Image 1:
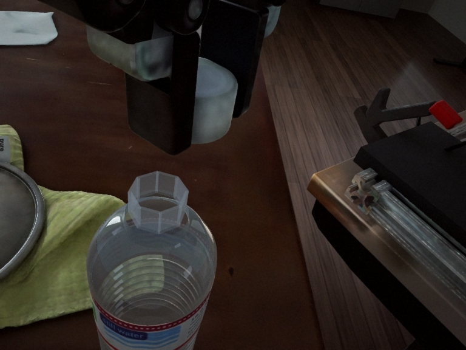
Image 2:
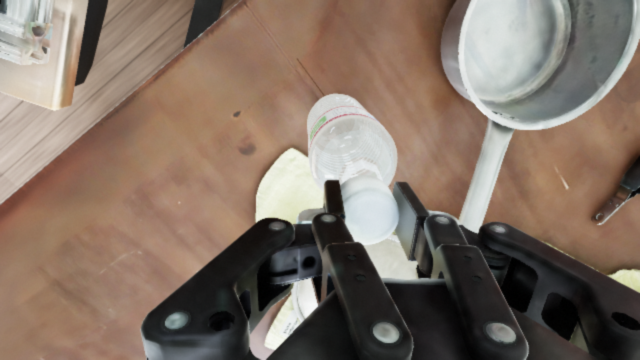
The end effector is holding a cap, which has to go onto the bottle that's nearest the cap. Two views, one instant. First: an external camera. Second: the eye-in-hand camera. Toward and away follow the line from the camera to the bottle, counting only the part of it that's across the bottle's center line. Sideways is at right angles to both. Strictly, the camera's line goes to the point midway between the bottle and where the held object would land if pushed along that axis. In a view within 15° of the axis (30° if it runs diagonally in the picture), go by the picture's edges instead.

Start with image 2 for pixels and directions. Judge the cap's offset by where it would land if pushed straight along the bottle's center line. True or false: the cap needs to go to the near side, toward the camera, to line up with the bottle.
False

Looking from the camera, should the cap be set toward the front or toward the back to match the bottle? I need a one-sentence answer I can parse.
It should be set toward the back.

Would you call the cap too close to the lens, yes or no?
Yes

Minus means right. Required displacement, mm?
-4.5 mm

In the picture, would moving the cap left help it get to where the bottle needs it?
No
